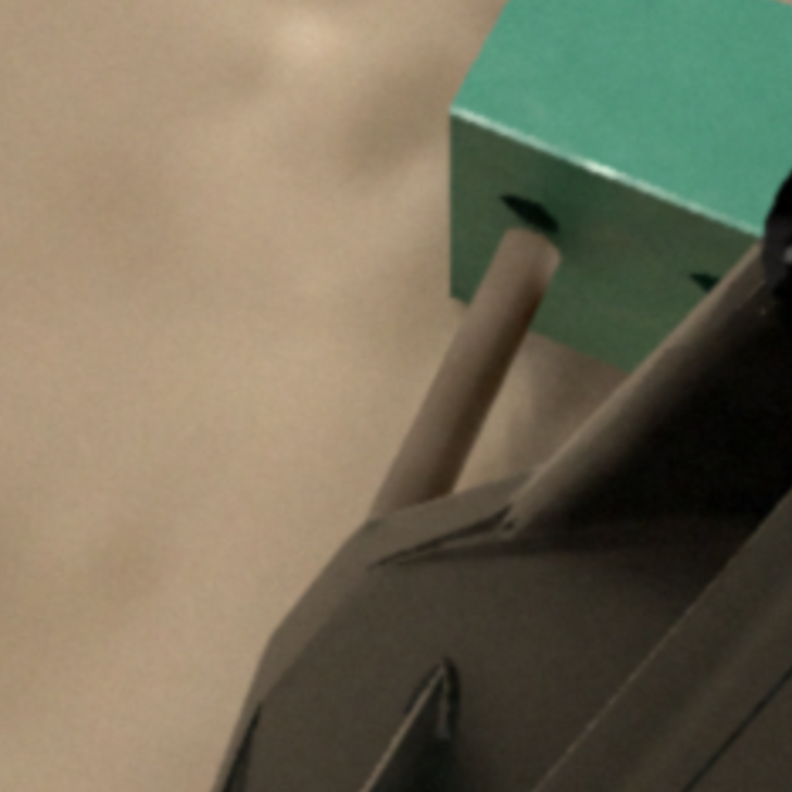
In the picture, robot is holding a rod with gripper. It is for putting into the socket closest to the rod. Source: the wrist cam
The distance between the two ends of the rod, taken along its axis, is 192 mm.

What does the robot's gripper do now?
Tilt the rod's rear end 3 degrees to the far side, pivoting on its leading end. Shift the rod 1.7 mm left and 3.0 mm to the near side. Then slide it straight in.
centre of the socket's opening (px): (529, 211)
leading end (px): (538, 243)
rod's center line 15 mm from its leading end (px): (458, 410)
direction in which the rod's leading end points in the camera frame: [0.39, -0.72, 0.57]
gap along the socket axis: 0.6 mm
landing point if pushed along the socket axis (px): (541, 237)
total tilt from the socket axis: 3 degrees
